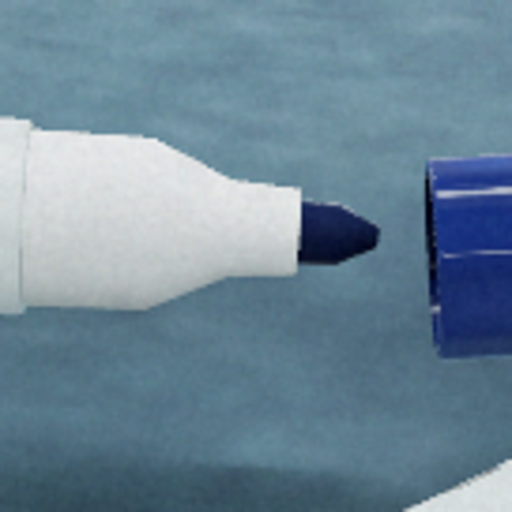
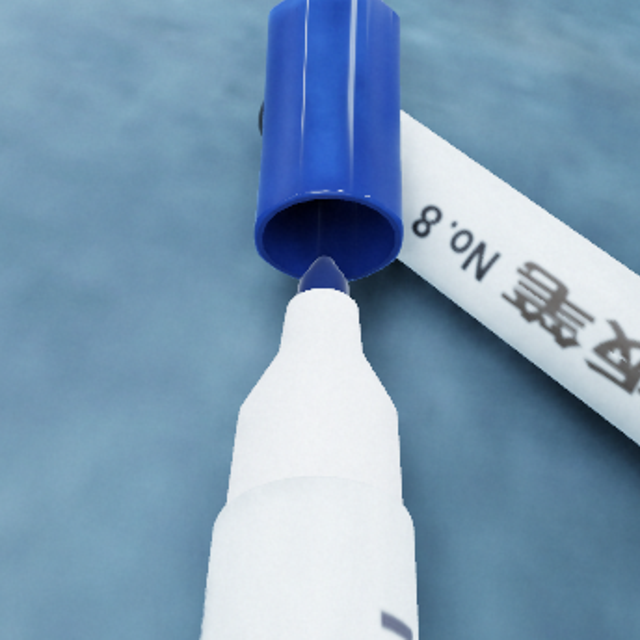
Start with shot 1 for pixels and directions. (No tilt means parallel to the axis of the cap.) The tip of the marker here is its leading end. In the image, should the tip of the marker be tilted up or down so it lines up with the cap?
up
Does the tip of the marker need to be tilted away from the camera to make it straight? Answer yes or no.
no
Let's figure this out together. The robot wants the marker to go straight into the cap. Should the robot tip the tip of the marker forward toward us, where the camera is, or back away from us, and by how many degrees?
Forward toward us, 2 degrees.
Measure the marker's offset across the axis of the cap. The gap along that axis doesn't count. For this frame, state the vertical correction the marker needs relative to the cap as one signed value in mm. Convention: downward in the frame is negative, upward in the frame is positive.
-2.0 mm
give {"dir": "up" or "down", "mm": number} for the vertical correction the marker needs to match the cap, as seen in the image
{"dir": "down", "mm": 2.0}
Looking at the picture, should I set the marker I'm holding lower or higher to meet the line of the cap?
lower
